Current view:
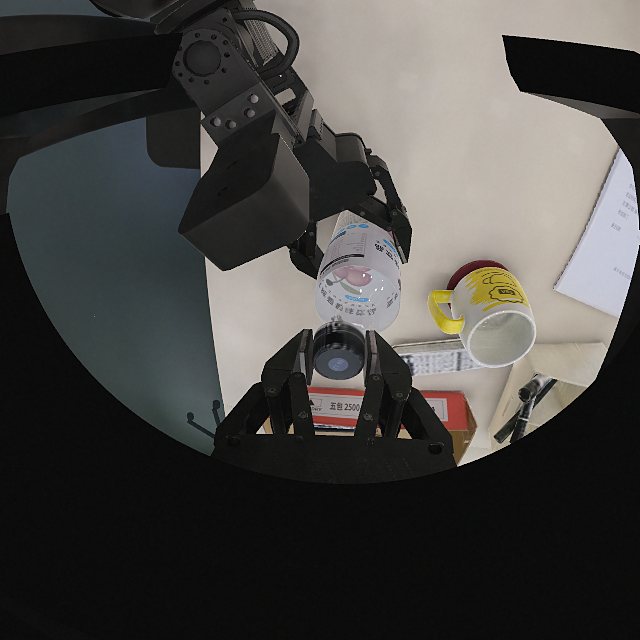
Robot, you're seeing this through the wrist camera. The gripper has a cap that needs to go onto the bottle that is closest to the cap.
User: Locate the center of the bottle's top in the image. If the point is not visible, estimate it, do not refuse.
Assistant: (351, 337)
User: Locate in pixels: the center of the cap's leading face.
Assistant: (339, 340)
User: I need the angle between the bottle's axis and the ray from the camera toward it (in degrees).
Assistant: 42
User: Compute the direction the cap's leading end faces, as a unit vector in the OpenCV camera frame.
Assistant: [0.08, -0.65, 0.76]
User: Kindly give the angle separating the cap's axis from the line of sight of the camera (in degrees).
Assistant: 44
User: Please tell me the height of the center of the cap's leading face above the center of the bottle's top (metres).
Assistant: 0.0095
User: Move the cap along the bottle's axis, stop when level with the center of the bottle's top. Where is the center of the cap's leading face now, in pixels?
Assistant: (341, 330)
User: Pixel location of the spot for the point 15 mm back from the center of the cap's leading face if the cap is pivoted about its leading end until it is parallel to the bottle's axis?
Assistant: (336, 357)
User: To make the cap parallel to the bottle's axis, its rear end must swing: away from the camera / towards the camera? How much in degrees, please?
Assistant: 2 degrees towards
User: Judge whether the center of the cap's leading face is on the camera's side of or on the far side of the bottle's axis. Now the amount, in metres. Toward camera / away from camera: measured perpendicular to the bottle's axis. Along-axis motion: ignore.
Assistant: 0.0050 m to the camera's side
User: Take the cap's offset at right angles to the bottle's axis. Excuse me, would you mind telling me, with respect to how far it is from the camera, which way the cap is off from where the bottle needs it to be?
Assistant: Too near the camera
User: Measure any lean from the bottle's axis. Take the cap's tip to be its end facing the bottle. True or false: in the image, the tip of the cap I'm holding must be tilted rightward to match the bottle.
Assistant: True
